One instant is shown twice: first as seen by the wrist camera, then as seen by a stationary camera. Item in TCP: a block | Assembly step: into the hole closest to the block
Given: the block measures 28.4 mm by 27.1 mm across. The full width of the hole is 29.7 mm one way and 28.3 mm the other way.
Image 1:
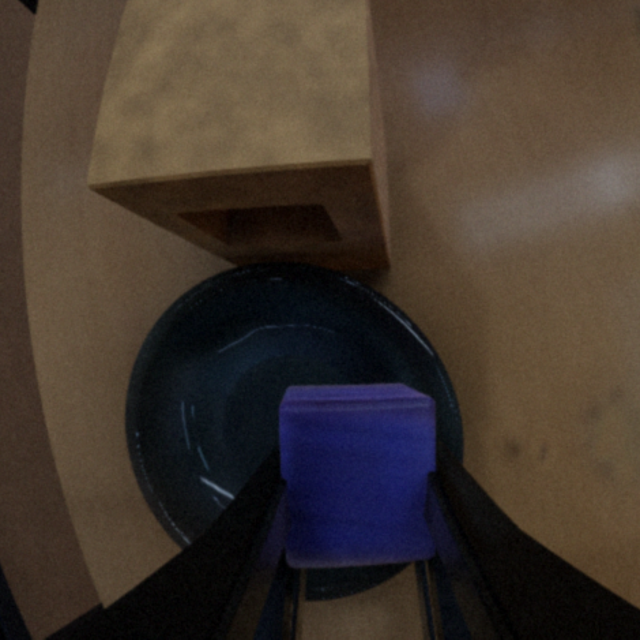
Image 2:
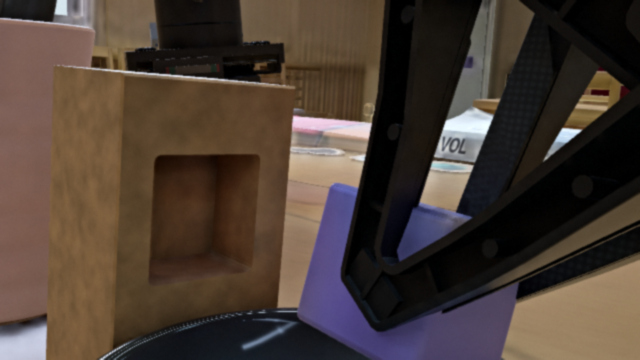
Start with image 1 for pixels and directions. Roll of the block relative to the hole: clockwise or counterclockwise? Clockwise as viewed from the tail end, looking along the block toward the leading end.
clockwise
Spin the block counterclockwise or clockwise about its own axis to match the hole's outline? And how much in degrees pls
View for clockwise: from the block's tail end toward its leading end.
counterclockwise, 11.7°
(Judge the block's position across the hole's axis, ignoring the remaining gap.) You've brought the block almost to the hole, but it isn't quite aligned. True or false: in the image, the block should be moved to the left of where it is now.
True
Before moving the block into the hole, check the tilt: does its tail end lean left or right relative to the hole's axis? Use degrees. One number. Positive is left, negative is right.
0.1
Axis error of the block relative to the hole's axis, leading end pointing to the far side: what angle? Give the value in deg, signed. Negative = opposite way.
-1.4
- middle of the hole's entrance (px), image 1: (267, 228)
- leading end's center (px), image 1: (351, 391)
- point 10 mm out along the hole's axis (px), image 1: (266, 276)
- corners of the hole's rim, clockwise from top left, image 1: (173, 213), (322, 203), (344, 241), (228, 246)
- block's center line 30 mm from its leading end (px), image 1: (354, 531)
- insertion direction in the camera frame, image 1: [-0.03, -0.98, 0.21]
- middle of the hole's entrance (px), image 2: (207, 217)
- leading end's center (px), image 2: (356, 255)
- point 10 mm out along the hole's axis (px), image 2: (231, 227)
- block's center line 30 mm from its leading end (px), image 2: (472, 301)
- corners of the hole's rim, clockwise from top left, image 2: (154, 154), (260, 154), (251, 271), (147, 287)
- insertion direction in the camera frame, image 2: [-0.66, -0.17, 0.73]
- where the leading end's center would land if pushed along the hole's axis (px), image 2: (263, 221)
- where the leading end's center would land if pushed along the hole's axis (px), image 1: (347, 227)
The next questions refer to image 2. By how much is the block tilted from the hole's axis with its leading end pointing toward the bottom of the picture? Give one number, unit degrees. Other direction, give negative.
-1.4
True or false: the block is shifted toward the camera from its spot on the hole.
False
